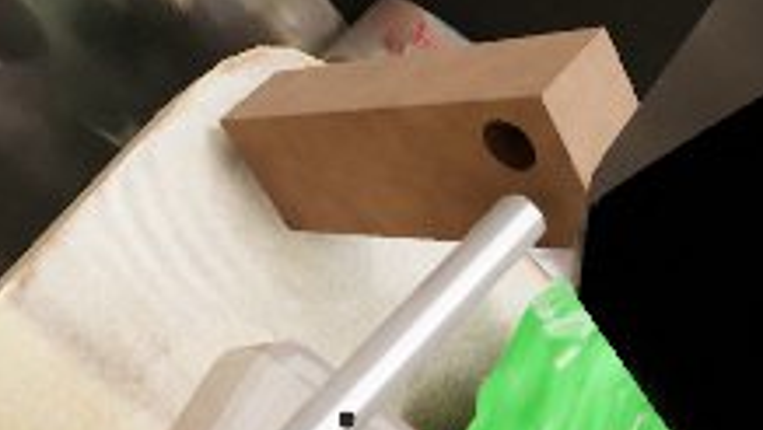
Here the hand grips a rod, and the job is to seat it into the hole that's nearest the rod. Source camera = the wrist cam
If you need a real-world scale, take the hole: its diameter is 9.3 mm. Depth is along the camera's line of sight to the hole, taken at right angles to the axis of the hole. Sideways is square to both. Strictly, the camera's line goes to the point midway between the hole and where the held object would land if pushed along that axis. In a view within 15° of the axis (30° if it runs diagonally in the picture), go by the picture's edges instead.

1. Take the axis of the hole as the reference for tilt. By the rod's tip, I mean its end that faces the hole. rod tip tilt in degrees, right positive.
2.4
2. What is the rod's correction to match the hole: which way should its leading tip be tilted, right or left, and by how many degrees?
Left, 2.4 degrees
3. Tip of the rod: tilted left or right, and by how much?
Right by 2.4°
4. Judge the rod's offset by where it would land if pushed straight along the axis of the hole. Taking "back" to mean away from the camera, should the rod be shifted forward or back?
forward
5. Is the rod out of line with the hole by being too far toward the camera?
No
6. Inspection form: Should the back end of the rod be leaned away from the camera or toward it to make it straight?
The back end should be leaned 6.8° toward the camera.
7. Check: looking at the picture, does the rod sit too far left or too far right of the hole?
Too far right
